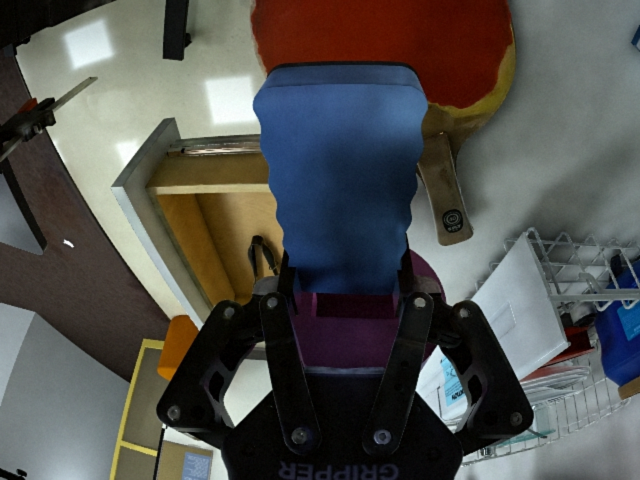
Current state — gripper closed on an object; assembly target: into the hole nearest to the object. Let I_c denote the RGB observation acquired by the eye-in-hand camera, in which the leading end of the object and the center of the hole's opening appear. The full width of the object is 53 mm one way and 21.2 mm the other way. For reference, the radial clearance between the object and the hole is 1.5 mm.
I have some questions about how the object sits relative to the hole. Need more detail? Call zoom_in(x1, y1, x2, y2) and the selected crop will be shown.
zoom_in(120, 0, 490, 370)
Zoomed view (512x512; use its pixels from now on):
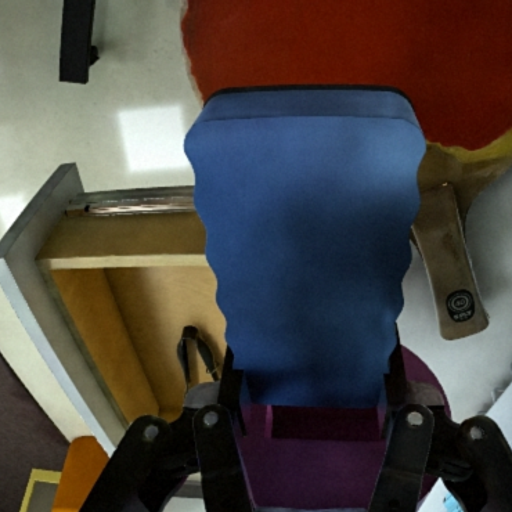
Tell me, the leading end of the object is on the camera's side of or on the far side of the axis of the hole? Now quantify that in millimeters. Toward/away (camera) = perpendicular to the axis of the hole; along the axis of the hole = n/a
far side, 2 mm
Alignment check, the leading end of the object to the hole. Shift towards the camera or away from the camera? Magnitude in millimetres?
towards, 2 mm
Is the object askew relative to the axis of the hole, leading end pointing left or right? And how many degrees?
right, 1 degree
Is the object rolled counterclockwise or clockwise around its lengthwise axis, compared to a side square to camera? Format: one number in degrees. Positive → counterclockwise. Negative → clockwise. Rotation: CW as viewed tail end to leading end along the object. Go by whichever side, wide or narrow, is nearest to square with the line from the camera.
-4
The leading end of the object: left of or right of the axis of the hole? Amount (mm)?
left, 9 mm
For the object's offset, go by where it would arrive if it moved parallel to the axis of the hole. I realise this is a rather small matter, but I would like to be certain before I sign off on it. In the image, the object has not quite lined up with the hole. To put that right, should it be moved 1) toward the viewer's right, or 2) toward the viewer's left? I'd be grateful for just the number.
1
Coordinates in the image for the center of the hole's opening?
(334, 414)
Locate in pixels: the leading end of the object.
(312, 384)
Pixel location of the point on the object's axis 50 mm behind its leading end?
(310, 286)
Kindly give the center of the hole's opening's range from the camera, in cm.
18.5 cm
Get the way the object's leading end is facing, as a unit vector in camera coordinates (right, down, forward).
[0.07, 0.66, 0.75]
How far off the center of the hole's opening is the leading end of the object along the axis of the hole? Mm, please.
19 mm
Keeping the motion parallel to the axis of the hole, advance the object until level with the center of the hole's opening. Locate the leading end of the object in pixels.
(312, 409)
